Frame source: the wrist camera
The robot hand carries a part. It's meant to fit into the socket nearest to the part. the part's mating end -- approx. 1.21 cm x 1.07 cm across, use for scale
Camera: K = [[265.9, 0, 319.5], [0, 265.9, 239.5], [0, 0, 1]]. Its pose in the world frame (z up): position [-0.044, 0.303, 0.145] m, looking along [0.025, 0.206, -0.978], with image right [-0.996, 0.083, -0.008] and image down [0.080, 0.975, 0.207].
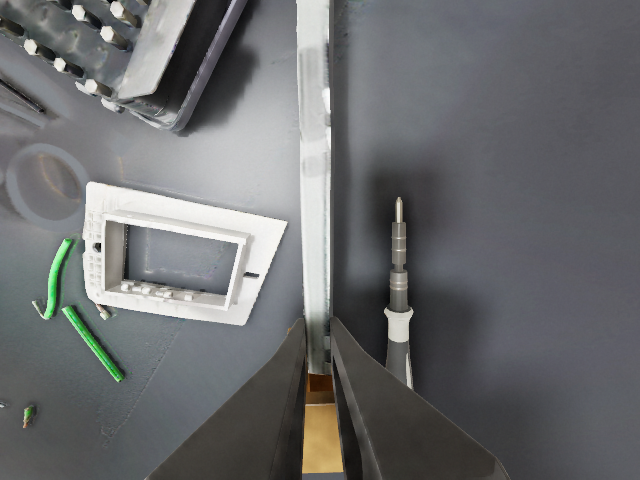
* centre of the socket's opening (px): (321, 379)
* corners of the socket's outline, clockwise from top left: (308, 368), (335, 368), (337, 390), (306, 391)
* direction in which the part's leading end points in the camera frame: [0.02, 0.98, 0.20]

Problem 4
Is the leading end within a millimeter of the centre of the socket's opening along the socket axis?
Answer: no
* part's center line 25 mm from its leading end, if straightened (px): (319, 315)
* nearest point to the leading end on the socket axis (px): (321, 373)
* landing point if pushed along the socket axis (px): (321, 372)

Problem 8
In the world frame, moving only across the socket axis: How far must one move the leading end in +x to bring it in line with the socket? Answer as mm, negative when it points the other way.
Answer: -0.2

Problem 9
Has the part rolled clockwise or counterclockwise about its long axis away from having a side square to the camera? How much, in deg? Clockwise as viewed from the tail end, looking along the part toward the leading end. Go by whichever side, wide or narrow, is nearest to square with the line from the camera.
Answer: clockwise, 10°

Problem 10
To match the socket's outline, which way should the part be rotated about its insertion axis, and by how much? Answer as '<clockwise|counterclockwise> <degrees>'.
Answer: counterclockwise 9

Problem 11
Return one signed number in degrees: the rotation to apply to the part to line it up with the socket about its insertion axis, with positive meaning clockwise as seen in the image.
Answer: -9

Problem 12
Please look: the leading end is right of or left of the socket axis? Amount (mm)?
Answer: 0.0 mm

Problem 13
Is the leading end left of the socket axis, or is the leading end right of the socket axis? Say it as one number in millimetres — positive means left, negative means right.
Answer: 0.0

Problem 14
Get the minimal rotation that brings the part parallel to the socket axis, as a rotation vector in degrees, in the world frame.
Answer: [0, 0, 1]

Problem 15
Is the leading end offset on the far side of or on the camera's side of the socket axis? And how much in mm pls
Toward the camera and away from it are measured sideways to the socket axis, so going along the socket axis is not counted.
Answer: far side, 4.3 mm

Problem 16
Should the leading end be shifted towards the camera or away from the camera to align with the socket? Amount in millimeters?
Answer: towards, 4.3 mm

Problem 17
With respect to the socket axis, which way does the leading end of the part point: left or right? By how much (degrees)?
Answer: left, 1°

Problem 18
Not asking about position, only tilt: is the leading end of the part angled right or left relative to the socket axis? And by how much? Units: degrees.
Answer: left, 1°

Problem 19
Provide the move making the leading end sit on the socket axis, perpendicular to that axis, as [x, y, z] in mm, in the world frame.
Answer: [-0.2, 0.0, 4.3]

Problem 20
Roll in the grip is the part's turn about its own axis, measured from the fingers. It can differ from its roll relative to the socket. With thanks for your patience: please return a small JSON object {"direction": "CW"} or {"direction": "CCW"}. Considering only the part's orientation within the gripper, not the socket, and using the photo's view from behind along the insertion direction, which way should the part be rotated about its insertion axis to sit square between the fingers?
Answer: {"direction": "CCW"}

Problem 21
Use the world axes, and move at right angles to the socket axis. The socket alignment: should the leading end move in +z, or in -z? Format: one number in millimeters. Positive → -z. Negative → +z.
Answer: -4.3
